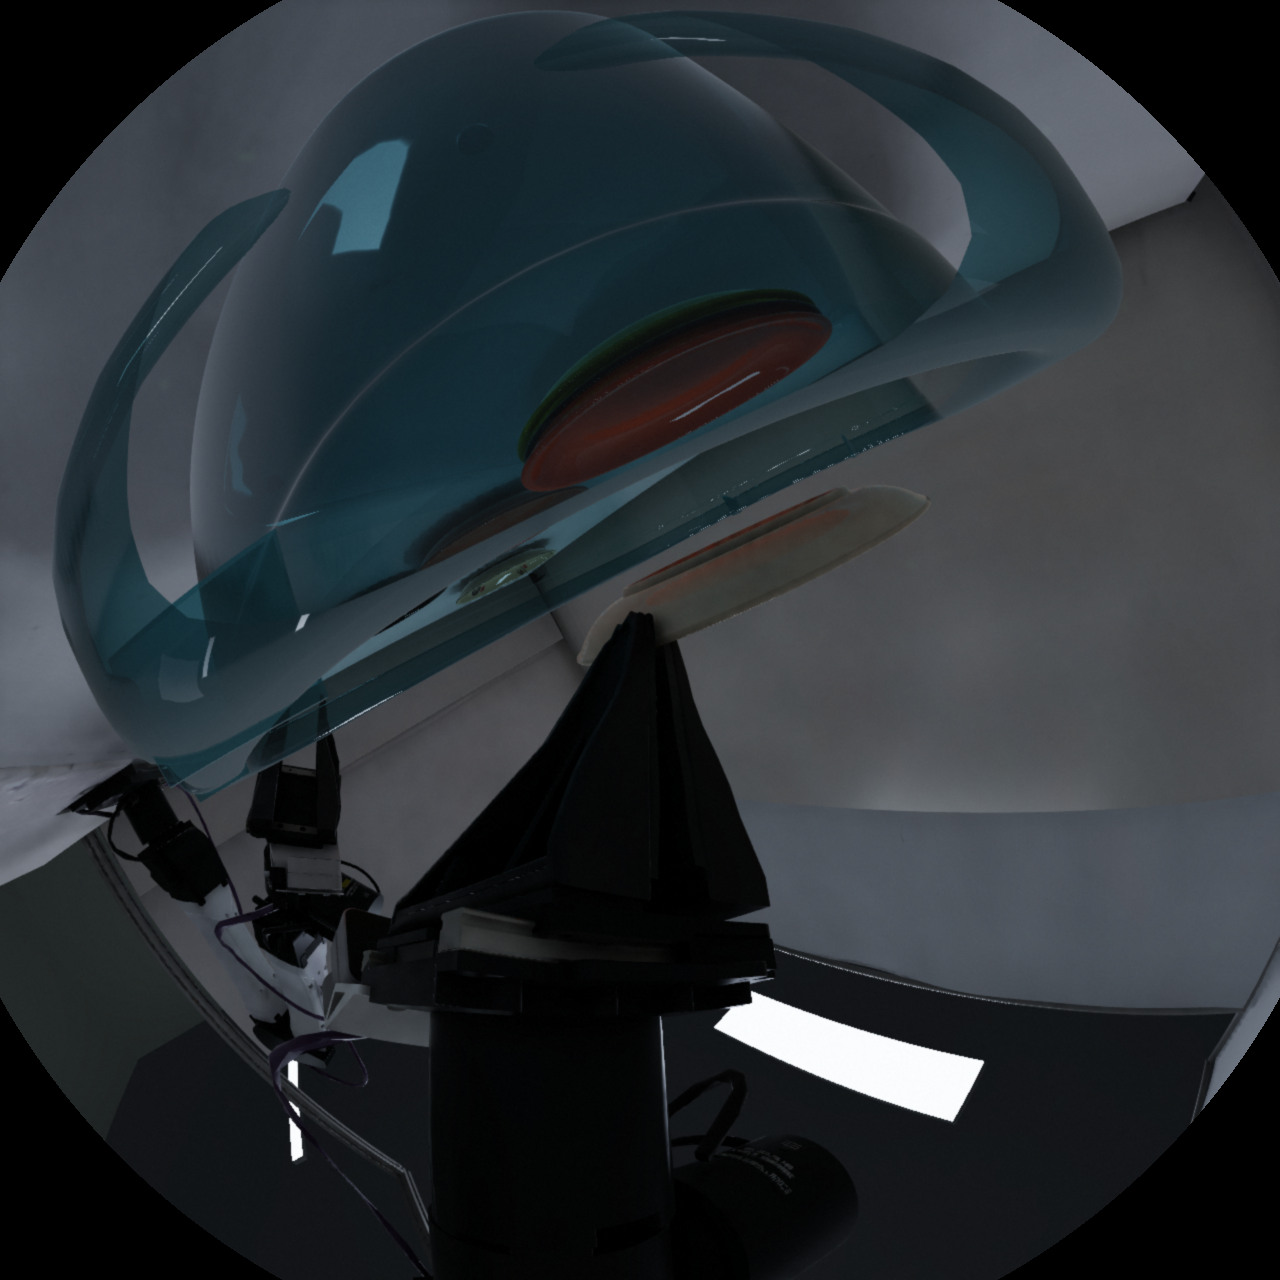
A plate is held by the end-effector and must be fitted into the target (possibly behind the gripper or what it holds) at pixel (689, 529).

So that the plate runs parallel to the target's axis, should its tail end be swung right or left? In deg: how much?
right, 1°

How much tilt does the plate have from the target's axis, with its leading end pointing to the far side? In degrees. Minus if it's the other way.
1

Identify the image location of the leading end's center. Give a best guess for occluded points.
(732, 535)

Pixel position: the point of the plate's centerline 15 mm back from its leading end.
(749, 570)

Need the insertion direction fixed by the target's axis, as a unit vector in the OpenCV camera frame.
[-0.46, -0.88, -0.13]

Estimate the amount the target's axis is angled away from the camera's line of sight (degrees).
89°

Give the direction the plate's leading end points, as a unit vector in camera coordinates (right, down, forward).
[-0.44, -0.89, -0.12]

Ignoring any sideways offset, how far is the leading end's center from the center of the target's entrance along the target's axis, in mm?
9.7 mm

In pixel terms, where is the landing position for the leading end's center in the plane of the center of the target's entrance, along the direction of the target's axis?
(721, 513)

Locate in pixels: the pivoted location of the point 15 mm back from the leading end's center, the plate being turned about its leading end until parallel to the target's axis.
(749, 570)
